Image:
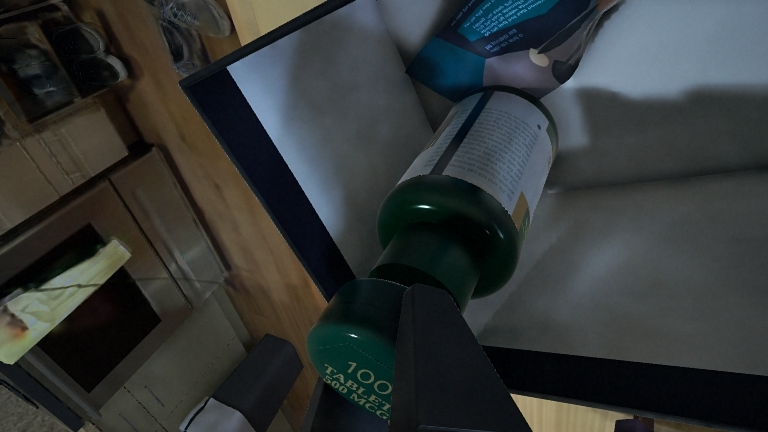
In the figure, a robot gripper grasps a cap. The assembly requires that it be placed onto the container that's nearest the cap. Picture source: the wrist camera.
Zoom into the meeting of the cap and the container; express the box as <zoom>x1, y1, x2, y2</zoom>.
<zoom>250, 202, 480, 432</zoom>
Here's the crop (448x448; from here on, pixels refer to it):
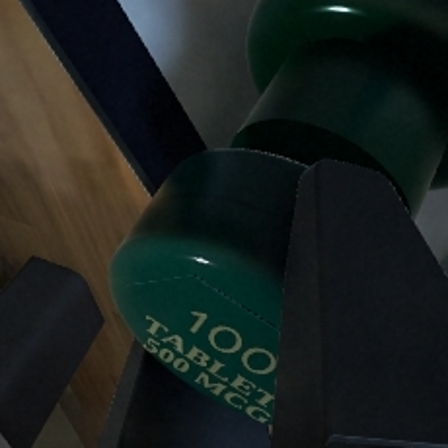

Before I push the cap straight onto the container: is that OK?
Not yet. Move the cap 3.7 mm further from the camera. Then push it straight on.
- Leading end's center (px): (288, 244)
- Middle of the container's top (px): (316, 192)
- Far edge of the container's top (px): (292, 237)
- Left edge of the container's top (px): (230, 143)
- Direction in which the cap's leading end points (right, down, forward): [0.42, -0.61, 0.67]
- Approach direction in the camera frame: [0.44, -0.61, 0.66]
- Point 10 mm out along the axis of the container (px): (290, 241)
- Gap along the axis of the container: 12.7 mm
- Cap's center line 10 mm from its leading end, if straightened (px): (257, 301)
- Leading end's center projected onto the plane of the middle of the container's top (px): (322, 179)
